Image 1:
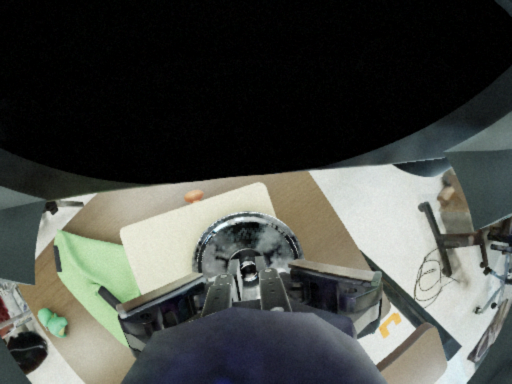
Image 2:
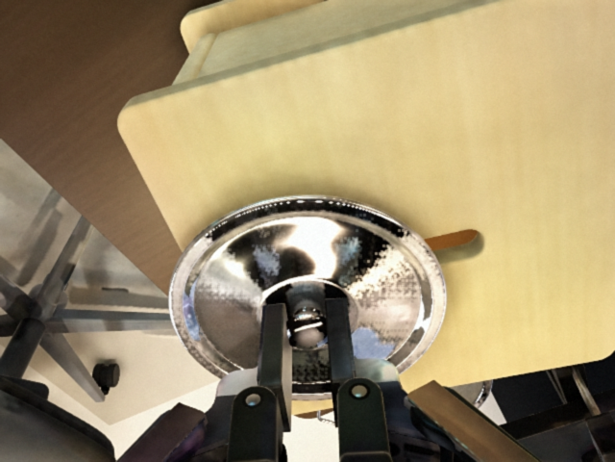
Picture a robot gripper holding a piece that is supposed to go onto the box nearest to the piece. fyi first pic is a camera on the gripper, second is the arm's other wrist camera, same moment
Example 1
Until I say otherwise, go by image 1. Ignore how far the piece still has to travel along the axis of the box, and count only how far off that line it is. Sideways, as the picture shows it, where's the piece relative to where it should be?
Too far right

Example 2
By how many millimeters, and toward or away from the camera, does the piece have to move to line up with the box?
25.6 mm away from the camera.

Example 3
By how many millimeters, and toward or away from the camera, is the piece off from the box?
25.6 mm toward the camera.
